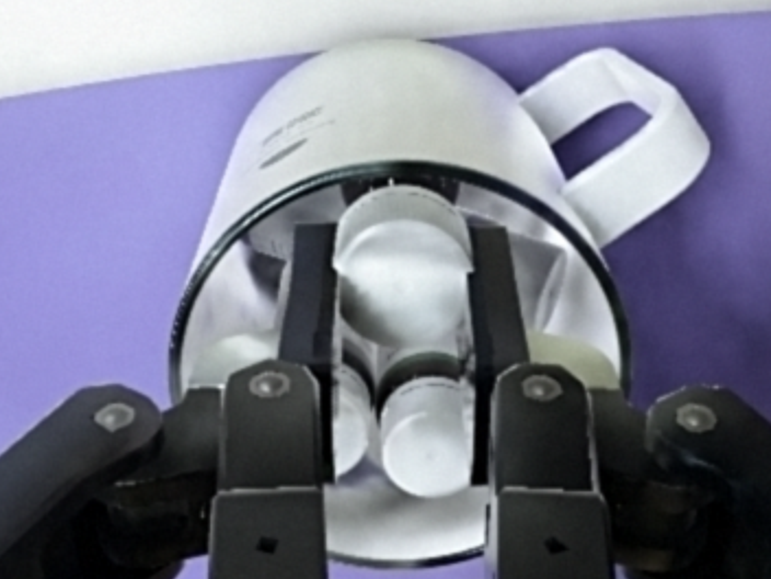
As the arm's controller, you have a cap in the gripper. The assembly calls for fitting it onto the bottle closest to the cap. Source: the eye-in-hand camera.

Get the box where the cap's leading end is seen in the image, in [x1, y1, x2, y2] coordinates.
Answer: [332, 184, 470, 311]
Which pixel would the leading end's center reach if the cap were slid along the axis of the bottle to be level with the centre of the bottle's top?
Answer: (396, 175)
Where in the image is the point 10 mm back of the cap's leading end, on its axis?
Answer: (402, 276)
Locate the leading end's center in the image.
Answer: (401, 249)
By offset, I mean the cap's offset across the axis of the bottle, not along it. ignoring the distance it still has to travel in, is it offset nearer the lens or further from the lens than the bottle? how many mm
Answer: nearer the lens, 4.6 mm
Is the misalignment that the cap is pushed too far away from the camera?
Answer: No
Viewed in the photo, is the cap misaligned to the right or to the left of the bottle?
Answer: Left
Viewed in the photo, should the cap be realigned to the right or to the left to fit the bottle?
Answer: Right
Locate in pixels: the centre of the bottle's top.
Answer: (402, 198)
